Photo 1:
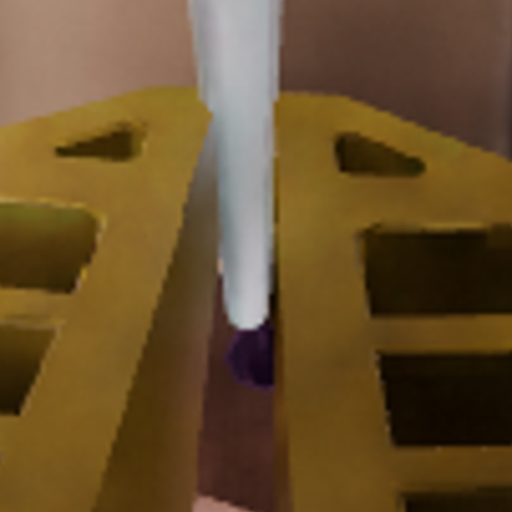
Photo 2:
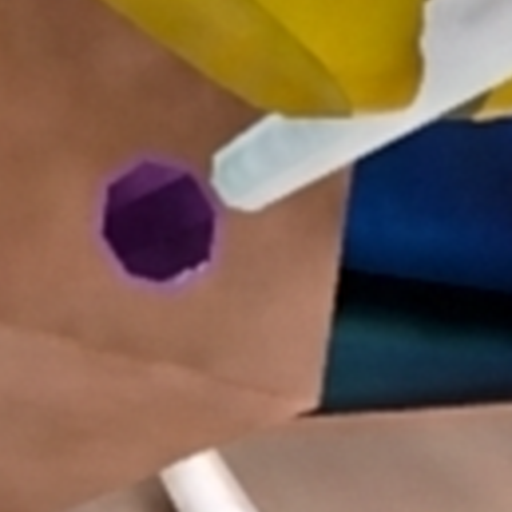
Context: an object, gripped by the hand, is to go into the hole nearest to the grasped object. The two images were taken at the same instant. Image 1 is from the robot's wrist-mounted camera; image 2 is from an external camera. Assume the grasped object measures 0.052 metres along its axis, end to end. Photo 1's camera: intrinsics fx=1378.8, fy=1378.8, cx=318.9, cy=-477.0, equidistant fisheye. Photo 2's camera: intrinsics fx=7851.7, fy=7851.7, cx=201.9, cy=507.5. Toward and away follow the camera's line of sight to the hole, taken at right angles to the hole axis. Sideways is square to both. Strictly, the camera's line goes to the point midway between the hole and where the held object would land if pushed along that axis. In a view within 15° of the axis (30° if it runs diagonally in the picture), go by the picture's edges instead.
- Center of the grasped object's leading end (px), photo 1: (247, 315)
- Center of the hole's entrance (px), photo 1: (264, 356)
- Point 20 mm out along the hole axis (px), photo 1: (237, 253)
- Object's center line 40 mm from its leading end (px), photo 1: (237, 38)
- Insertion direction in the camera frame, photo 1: [0.08, 0.86, 0.51]
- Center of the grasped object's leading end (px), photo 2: (240, 178)
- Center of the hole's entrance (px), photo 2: (159, 223)
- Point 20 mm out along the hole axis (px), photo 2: (323, 142)
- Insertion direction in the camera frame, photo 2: [-0.40, 0.16, 0.90]
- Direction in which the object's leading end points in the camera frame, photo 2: [-0.30, 0.15, 0.94]
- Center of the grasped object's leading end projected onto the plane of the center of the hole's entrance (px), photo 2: (165, 216)
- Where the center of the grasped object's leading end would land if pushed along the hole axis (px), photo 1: (259, 359)
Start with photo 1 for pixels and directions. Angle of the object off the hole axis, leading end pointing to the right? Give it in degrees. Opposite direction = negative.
-5
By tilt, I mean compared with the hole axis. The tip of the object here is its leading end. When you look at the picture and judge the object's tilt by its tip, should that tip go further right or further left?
The tip should go further right.
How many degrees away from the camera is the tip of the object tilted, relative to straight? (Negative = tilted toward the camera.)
2°
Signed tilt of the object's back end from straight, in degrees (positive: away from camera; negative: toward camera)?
-2°
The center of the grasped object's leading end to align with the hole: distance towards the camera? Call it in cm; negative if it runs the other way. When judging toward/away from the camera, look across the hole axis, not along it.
0.0
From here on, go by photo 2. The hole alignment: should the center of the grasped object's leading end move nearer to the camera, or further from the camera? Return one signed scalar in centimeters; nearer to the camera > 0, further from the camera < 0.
0.0
